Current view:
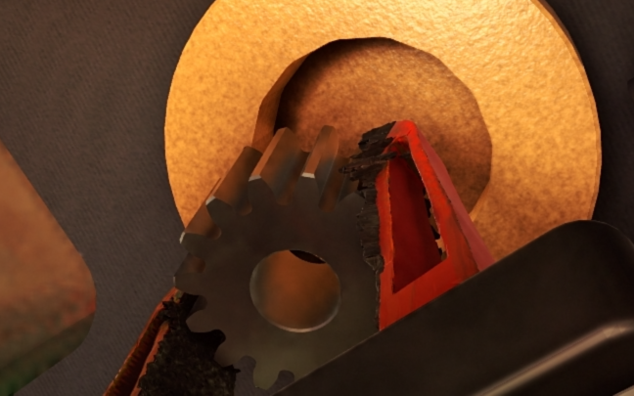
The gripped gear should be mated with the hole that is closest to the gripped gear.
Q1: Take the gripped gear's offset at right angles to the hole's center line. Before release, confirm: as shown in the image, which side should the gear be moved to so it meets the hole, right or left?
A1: Right
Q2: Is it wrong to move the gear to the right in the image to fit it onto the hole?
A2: No
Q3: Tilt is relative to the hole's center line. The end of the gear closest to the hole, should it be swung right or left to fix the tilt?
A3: It should be swung right.
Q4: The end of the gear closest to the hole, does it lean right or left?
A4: It leans left.
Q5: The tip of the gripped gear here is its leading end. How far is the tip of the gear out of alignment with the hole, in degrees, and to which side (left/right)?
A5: 6 degrees, left
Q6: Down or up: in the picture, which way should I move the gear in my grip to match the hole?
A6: up
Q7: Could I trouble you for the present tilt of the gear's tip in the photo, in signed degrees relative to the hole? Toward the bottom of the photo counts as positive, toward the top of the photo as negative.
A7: -6°
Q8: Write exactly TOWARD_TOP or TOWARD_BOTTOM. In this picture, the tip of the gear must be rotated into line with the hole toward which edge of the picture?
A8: TOWARD_BOTTOM
